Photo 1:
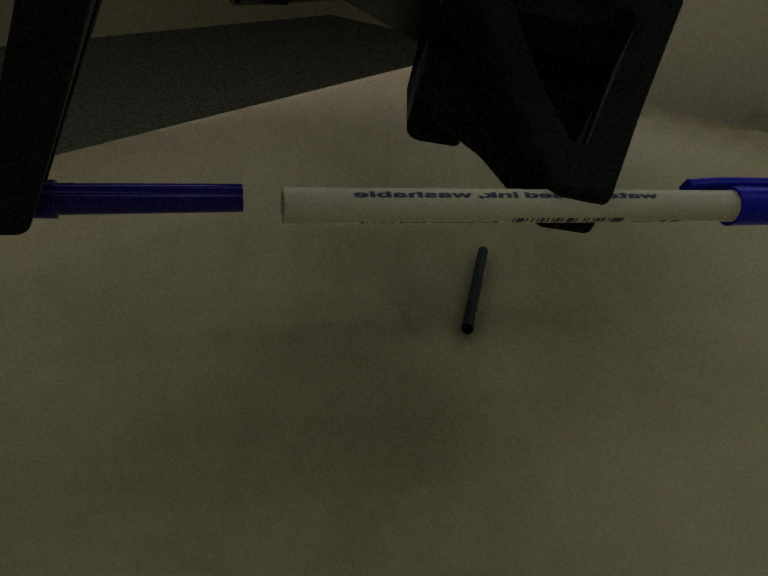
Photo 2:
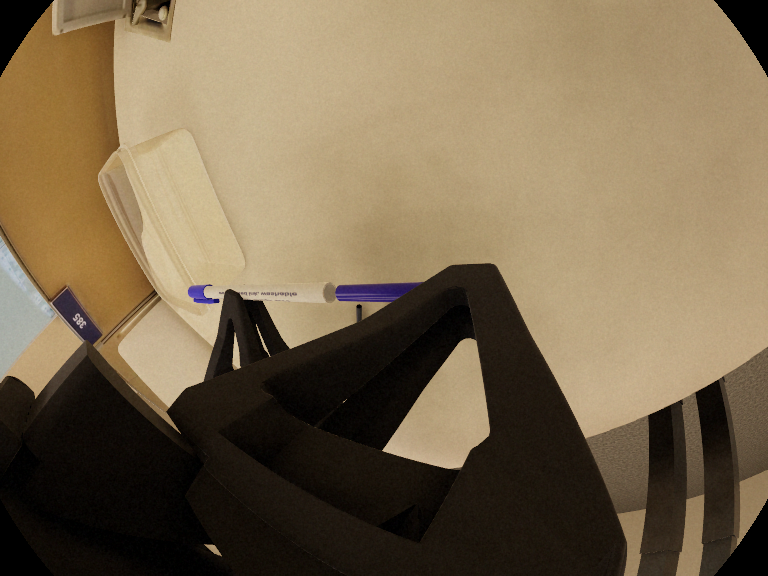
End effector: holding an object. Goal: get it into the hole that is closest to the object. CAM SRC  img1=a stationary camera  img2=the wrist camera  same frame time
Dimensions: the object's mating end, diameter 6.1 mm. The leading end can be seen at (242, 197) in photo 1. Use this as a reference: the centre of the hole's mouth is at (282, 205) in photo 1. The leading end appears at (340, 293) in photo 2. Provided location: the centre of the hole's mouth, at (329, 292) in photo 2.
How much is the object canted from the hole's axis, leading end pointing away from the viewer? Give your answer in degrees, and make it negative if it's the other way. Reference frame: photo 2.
-0.2

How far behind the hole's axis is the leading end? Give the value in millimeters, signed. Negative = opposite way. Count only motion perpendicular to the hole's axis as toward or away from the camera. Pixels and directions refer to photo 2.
-3

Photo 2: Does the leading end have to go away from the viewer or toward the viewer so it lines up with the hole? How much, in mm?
Away, 3 mm
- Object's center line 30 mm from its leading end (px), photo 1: (91, 198)
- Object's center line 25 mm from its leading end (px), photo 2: (400, 292)
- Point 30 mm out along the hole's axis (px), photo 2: (395, 293)
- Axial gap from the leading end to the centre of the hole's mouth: 9 mm
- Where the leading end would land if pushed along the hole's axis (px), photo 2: (323, 292)
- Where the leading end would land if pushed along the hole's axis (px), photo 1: (284, 198)

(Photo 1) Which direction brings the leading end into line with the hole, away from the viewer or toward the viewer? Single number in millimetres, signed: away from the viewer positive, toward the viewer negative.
3

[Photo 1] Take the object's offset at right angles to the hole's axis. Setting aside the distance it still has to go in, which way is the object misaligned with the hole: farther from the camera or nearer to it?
Nearer

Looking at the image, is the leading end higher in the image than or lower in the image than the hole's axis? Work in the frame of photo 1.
Higher

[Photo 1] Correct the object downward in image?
Yes
